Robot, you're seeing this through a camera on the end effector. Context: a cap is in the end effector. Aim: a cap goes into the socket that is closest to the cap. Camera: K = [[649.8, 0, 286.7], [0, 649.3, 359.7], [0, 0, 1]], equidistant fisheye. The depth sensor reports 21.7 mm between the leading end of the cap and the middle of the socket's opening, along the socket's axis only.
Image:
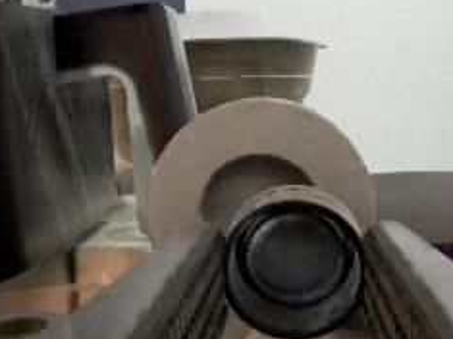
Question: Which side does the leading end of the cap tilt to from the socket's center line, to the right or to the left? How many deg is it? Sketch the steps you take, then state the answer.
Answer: Leading end at (294, 249)
10 mm back along its center line: (294, 266)
If it were straight, that would be at (294, 263)
The difference has a component of 0.4 px to the left
At about 5.01 px/mm, that's 0.4 / 5.01 = 0.1 mm
Its tail end leans asin(0.1 / 10) = 1° that way, so its leading end points to the right
So: Right, 1°

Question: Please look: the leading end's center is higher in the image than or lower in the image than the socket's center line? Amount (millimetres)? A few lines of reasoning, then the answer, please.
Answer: Leading end at (294, 249), socket at (259, 215)
Gap along the axis ≈ 21.7 mm
Pushed straight in, it lands at (294, 227)
Its miss has a component of 11.9 px toward the bottom of the picture
Scale that way ≈ 3.95 px/mm
Offset = 11.9 / 3.95 = 3.0 mm
So: Lower, 3.0 mm

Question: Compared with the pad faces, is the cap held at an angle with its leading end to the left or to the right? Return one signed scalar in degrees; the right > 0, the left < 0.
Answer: 0
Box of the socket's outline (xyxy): [197, 153, 322, 274]
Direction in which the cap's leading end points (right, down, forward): [0.01, -0.48, 0.88]
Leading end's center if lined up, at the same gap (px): (254, 236)
